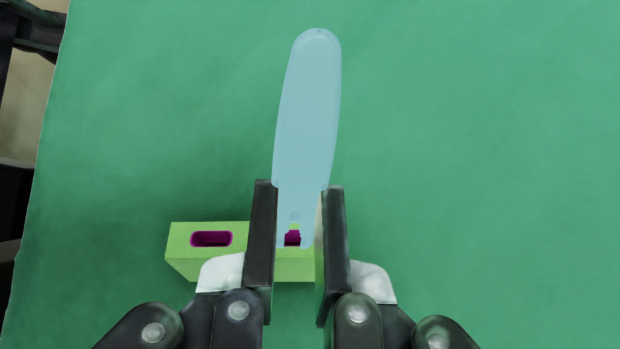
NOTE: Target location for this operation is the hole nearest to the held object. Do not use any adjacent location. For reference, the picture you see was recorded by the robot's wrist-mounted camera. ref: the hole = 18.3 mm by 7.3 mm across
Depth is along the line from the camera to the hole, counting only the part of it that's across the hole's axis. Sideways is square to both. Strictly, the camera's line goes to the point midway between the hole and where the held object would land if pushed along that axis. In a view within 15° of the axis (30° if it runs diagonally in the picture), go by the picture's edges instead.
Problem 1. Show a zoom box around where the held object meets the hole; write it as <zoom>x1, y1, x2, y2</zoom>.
<zoom>210, 160, 380, 330</zoom>
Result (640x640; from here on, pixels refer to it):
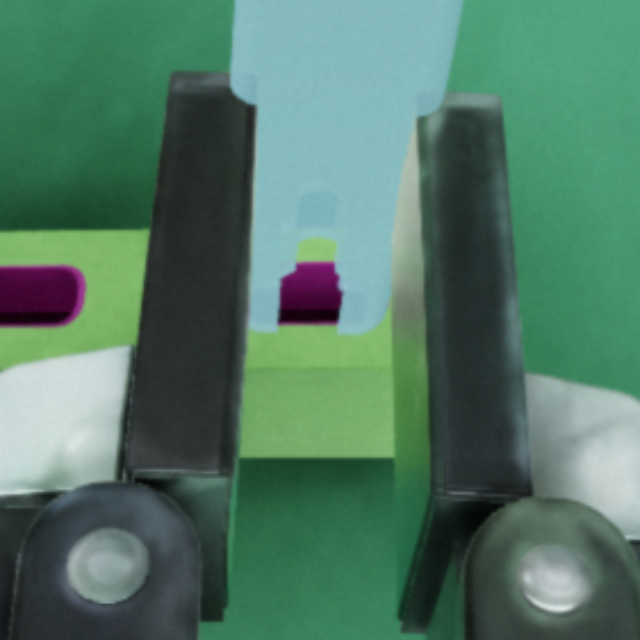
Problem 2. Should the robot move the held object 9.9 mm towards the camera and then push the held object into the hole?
No. That move goes the wrong way. Tilt the held object's back end 9.2° left and 5.3° away from the camera, pivoting on its leading end. Move the held object 9.9 mm away from the camera. Then guide it straight in.
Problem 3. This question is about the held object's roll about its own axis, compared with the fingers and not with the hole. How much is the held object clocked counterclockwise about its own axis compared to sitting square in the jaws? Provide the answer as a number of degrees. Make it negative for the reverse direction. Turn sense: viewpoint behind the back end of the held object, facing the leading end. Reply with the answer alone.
+0.8
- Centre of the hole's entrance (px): (306, 293)
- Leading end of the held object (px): (308, 307)
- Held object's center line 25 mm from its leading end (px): (320, 217)
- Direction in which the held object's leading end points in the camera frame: [-0.08, 0.47, 0.88]
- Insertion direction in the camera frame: [0.10, 0.49, 0.87]
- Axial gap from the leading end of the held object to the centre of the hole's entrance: 19.5 mm
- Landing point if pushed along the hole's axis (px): (331, 368)
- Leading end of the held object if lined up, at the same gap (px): (281, 226)
